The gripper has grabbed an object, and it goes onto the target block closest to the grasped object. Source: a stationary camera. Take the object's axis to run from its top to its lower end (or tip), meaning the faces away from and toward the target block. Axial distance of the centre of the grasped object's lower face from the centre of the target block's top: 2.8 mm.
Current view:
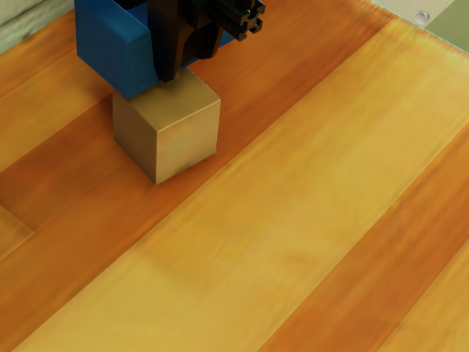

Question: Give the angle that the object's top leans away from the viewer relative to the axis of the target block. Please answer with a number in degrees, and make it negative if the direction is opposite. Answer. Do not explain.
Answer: 0
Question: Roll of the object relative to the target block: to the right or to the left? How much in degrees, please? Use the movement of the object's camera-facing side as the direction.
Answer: right, 5°
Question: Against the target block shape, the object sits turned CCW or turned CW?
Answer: CCW
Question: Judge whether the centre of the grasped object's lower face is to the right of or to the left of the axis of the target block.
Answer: left
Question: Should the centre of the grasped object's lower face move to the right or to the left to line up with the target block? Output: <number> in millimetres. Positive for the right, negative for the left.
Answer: +1.8
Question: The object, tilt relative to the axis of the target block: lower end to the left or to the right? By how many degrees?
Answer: left, 1°
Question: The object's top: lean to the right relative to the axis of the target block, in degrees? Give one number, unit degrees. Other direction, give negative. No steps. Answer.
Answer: +1
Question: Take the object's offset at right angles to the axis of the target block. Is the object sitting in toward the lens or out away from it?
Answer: out
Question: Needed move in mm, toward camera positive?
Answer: 22.4 mm
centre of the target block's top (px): x=166, y=91
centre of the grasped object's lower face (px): x=163, y=44
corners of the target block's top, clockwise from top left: x=110, y=84, x=175, y=53, x=222, y=99, x=156, y=132
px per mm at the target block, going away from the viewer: 1.9
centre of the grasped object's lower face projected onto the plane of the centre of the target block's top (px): x=163, y=50
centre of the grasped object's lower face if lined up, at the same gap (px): x=166, y=86
